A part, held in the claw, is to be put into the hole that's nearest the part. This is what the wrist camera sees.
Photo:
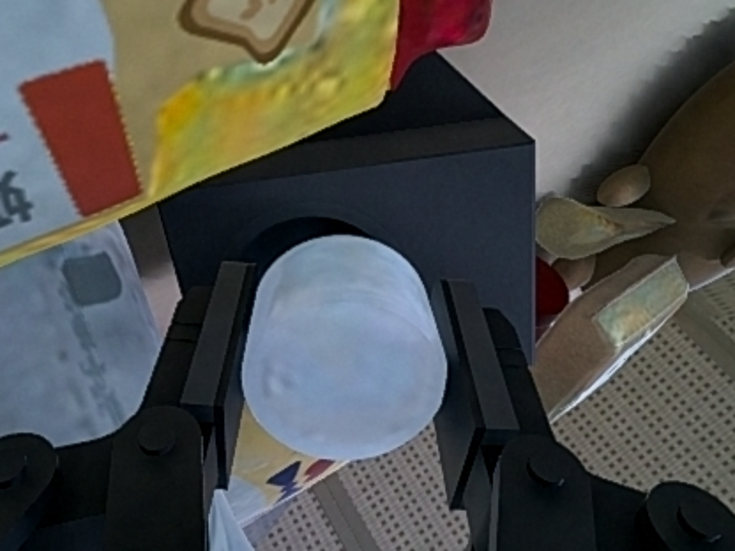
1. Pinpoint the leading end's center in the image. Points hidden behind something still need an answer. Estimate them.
[340, 310]
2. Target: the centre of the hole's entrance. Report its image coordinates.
[313, 293]
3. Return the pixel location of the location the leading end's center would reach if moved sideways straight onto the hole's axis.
[313, 314]
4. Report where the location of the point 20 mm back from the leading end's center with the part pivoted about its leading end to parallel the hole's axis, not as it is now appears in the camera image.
[343, 368]
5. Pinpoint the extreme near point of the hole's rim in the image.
[311, 216]
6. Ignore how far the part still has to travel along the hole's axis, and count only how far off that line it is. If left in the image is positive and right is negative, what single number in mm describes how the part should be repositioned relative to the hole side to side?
+6.0 mm
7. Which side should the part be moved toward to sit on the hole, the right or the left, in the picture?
left
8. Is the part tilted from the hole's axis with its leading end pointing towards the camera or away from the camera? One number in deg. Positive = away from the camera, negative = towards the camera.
0
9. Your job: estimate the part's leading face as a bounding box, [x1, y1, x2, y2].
[254, 232, 426, 380]
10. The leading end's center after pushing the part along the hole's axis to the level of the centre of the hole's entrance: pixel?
[339, 290]
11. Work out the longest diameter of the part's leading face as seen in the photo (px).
172 px
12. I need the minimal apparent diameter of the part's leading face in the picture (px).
147 px
